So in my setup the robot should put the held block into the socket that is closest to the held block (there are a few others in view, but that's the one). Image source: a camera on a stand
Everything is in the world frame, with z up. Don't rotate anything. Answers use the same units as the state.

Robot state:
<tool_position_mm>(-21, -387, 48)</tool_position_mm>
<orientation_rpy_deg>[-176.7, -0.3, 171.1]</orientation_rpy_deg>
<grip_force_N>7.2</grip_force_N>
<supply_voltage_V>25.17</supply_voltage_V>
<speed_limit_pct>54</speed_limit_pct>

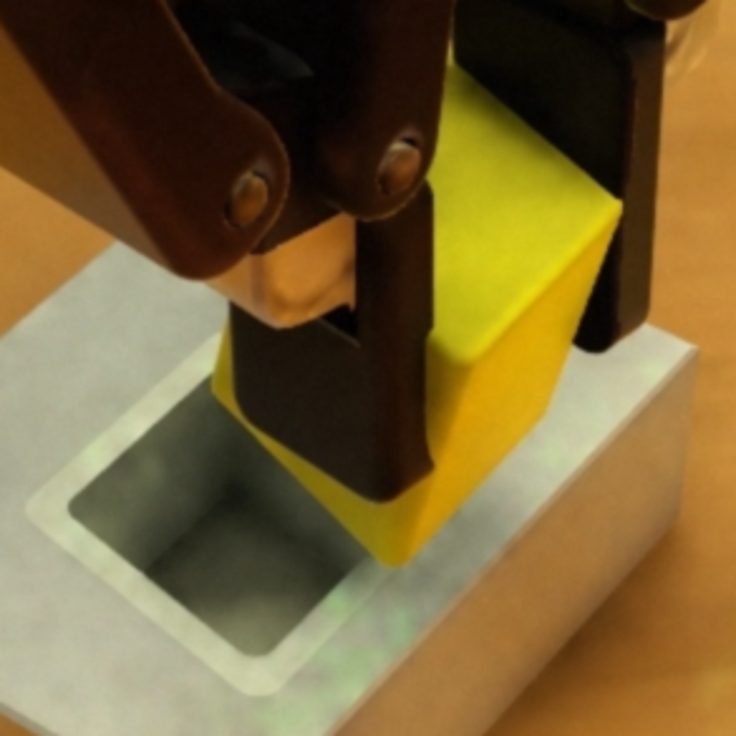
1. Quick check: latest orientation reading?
[-176.7, -0.3, 171.1]
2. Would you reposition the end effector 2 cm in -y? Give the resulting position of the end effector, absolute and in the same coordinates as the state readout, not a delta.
(-21, -407, 48)
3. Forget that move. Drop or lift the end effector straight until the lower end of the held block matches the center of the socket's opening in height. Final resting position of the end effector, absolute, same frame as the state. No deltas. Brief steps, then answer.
Now at (-21, -387, 48)
Move by (0, 0, -11)
x: -21 + 0 = -21
y: -387 + 0 = -387
z: 48 - 11 = 37
=> (-21, -387, 37)
